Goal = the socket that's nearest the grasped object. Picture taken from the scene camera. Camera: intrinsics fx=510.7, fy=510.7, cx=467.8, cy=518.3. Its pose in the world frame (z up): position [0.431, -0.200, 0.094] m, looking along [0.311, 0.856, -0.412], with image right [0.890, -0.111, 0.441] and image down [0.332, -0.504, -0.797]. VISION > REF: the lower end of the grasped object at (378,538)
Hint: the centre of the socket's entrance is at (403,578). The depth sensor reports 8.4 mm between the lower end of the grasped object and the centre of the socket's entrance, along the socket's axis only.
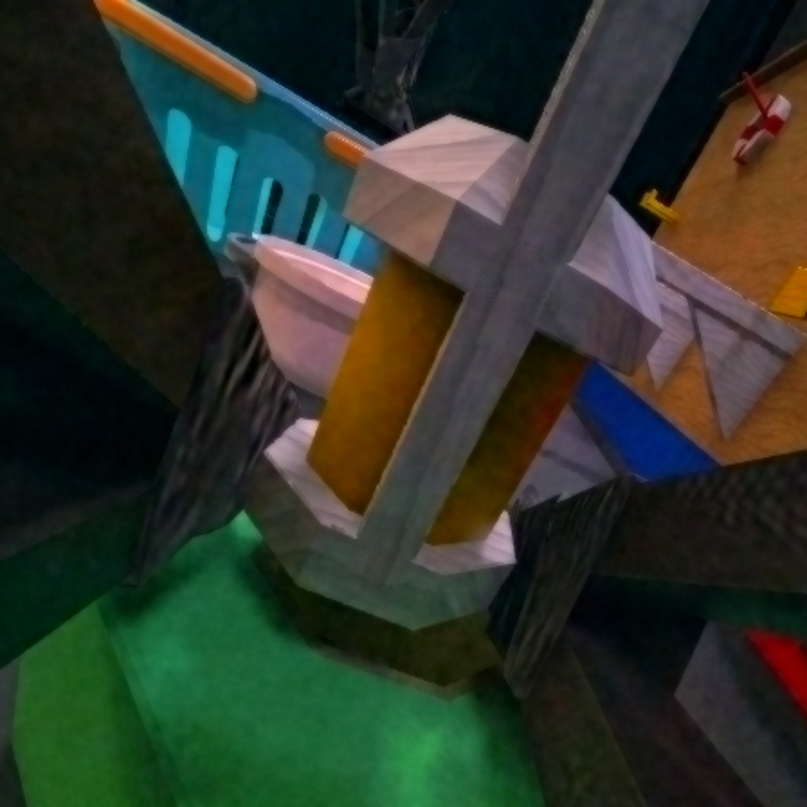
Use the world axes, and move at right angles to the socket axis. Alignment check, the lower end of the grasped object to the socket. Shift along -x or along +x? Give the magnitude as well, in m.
+x, 0.0069 m

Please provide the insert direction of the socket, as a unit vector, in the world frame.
[0.00, 0.00, -1.00]

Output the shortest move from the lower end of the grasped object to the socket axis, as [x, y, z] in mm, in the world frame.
[6.9, 5.3, 0.0]

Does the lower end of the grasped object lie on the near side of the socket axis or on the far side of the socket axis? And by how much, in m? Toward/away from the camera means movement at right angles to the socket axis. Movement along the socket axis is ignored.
Near side, 0.0068 m

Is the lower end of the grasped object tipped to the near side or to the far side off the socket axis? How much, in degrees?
Near side, 1 degree

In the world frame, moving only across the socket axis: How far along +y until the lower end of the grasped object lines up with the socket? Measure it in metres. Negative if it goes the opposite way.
0.0053

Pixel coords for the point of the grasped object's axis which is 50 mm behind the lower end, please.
(594,88)

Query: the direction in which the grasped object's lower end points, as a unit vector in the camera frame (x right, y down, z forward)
[-0.45, 0.80, 0.40]

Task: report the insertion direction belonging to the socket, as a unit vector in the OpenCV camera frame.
[-0.44, 0.80, 0.41]

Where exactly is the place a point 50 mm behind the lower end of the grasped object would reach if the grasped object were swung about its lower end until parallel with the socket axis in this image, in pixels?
(593,83)

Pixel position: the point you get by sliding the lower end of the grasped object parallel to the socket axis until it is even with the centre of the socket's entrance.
(355,587)

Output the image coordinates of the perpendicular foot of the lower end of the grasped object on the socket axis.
(426,533)
